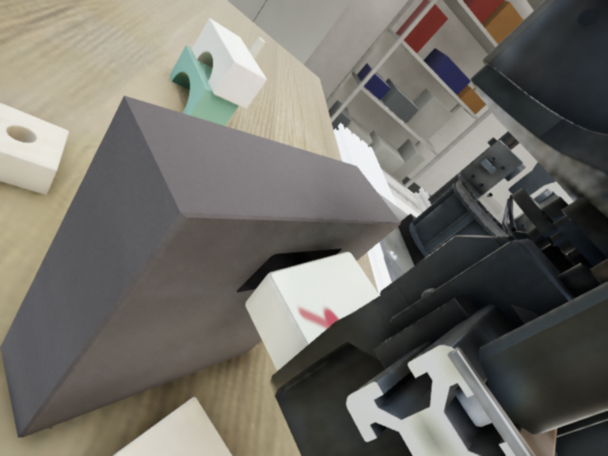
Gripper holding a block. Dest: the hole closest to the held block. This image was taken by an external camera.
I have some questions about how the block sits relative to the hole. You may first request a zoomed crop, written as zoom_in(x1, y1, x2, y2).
zoom_in(200, 220, 390, 410)
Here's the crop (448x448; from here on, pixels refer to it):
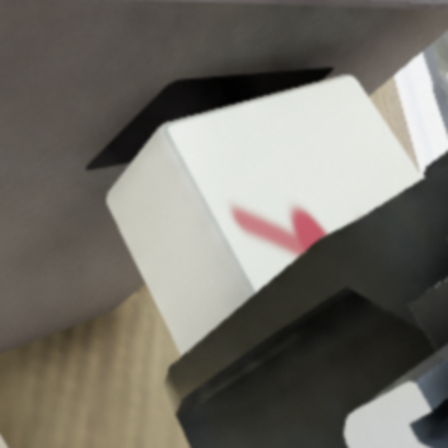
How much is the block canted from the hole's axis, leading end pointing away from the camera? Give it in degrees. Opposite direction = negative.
-1.0
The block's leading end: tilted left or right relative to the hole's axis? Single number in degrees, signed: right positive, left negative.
-1.2
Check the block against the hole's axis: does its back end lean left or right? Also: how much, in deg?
right, 1.2°
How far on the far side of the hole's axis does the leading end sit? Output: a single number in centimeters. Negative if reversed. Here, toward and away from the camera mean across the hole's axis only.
-0.36
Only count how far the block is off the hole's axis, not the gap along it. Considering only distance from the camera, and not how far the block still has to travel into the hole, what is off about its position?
It is too close to the camera
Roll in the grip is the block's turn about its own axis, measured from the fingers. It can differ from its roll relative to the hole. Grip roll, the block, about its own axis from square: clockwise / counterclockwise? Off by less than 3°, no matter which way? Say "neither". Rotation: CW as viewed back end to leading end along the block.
counterclockwise
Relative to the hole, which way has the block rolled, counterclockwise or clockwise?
counterclockwise
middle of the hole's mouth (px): x=220, y=114
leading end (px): x=230, y=126
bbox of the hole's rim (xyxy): [80, 66, 337, 172]
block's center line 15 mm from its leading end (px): x=301, y=241
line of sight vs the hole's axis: 72.5°
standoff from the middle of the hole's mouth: 0.29 cm
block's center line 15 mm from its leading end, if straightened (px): x=299, y=242
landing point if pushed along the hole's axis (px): x=217, y=105
